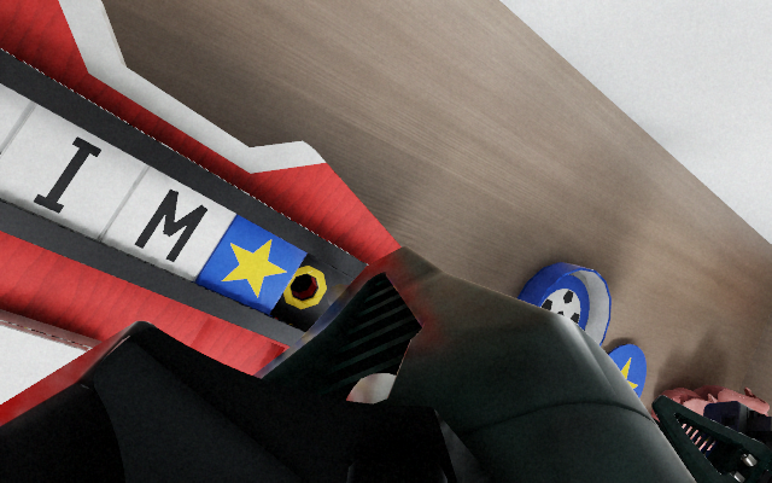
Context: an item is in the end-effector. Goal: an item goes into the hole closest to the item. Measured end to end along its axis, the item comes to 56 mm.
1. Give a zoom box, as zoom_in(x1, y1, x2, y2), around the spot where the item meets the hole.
zoom_in(270, 220, 400, 350)
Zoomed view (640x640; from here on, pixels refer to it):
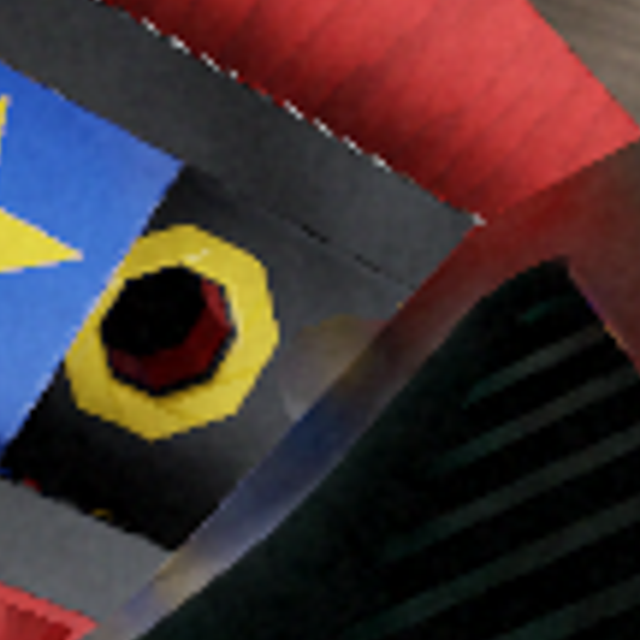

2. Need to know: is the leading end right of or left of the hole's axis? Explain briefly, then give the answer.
Leading end at (320, 373), hole at (170, 333)
Gap along the axis ≈ 12.2 mm
Pushed straight in, it lands at (279, 328)
Its miss has a component of 109.4 px right
Scale that way ≈ 11.38 px/mm
Offset = 109.4 / 11.38 = 9.6 mm
Answer: right

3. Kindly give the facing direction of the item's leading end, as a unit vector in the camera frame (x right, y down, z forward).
[-0.47, 0.07, 0.88]

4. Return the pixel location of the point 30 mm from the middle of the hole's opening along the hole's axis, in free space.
(263, 459)

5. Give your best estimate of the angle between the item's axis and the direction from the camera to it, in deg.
21°

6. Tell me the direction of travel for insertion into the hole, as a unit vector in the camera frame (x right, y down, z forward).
[-0.42, -0.19, 0.89]
